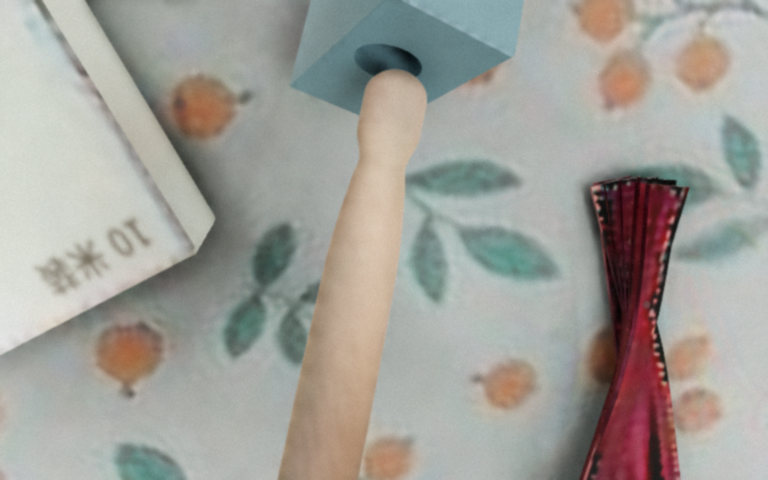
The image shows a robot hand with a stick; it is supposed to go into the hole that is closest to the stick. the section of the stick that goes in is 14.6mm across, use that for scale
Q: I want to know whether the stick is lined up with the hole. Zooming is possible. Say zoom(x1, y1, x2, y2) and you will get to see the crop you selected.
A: zoom(300, 0, 570, 270)
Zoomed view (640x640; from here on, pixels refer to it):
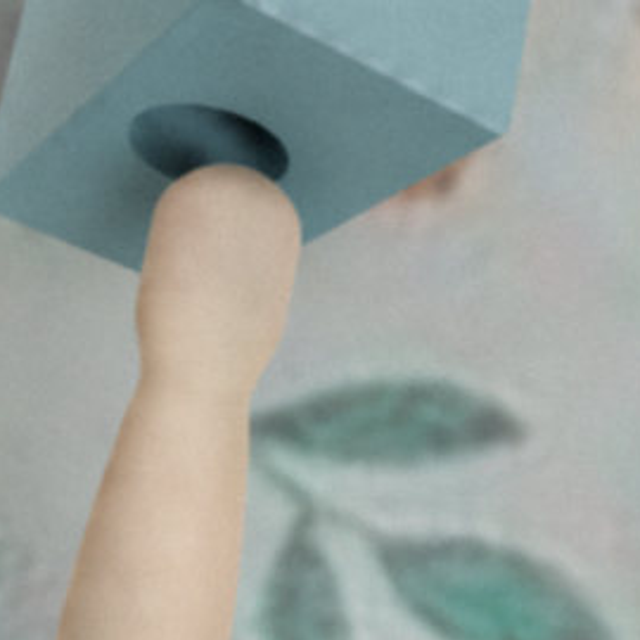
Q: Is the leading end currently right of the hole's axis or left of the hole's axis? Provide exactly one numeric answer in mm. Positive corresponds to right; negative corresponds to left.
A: 3.5
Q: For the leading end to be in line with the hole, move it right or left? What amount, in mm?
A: Left, 3.5 mm
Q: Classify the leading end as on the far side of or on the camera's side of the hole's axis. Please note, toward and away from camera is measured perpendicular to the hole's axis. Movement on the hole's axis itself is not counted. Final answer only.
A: Camera's side
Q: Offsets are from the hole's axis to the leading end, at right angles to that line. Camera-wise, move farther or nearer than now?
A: Farther
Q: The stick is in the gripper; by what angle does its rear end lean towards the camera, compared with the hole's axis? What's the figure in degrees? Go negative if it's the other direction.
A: -3
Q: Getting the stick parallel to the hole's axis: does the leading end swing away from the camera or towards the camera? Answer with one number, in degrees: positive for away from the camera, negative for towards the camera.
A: 3
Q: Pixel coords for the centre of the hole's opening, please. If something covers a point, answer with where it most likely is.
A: (208, 149)
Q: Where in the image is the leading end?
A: (238, 172)
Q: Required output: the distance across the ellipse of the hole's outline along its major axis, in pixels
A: 165 px
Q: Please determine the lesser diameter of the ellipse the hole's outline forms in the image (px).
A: 80 px
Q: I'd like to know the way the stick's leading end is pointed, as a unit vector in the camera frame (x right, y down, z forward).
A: [0.19, -0.96, 0.18]
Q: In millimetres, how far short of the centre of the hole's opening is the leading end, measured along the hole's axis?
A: 2.9 mm
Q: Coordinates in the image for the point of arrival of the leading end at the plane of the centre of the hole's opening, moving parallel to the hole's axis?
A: (244, 145)
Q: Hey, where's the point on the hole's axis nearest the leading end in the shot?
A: (202, 175)
